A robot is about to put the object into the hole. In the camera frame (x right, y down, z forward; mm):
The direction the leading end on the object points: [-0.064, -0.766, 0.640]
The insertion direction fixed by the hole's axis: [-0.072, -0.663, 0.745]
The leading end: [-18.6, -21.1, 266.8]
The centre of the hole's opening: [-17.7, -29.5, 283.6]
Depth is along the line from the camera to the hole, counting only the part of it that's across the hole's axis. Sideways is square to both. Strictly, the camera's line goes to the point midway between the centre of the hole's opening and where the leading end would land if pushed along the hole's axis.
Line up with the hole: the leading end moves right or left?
right
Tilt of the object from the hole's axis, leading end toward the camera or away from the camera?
toward
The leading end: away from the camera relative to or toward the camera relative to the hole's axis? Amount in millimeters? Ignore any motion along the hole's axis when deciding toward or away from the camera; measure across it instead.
toward, 5 mm
